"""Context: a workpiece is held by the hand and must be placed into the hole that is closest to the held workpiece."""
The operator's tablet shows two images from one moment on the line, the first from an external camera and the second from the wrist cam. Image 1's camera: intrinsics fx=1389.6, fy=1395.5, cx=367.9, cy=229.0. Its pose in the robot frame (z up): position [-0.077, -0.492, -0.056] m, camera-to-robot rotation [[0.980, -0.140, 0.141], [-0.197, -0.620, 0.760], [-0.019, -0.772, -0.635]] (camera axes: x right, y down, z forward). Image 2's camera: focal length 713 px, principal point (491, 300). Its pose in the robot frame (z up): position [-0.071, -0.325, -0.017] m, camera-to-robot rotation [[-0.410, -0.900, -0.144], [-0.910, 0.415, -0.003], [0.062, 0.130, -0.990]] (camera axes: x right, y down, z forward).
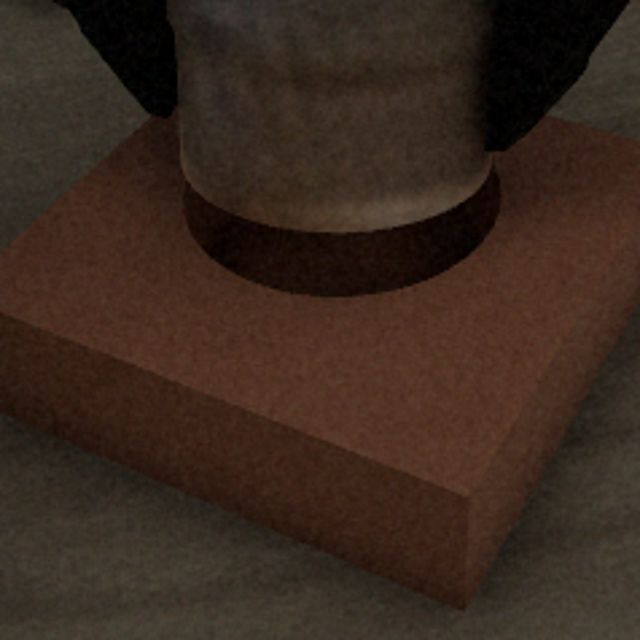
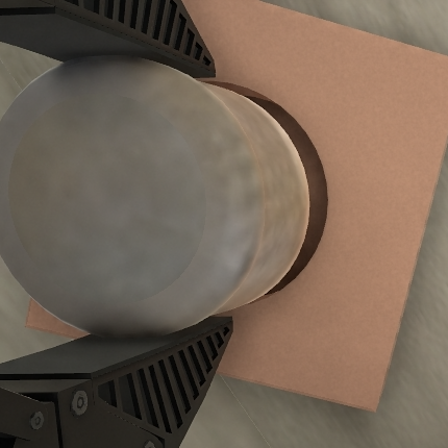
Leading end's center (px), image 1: (336, 157)
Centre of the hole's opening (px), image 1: (342, 189)
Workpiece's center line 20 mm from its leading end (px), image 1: (336, 69)
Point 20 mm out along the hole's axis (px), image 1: (339, 111)
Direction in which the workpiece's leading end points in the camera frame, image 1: [-0.01, 0.86, 0.51]
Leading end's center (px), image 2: (202, 200)
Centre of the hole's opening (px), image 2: (213, 197)
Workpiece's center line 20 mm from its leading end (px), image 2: (164, 200)
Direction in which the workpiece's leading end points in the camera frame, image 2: [0.10, -0.14, 0.99]
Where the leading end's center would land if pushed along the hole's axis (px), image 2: (210, 200)
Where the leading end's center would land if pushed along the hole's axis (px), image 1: (338, 186)
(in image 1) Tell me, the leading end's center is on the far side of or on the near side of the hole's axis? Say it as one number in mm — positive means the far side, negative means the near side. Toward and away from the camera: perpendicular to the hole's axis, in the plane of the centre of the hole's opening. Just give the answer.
1
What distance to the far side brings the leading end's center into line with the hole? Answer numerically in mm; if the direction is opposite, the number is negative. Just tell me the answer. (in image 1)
-1
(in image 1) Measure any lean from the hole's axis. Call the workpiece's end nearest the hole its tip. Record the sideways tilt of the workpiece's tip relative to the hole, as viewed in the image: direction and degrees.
Left, 2°
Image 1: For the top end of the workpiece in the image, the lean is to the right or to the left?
right
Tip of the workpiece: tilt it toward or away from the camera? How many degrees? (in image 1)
Away, 9°
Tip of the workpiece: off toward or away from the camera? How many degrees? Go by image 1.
Toward, 9°
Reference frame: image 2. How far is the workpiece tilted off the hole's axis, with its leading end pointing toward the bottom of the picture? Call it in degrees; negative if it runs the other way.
-1
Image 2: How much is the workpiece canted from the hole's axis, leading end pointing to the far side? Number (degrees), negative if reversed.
-9
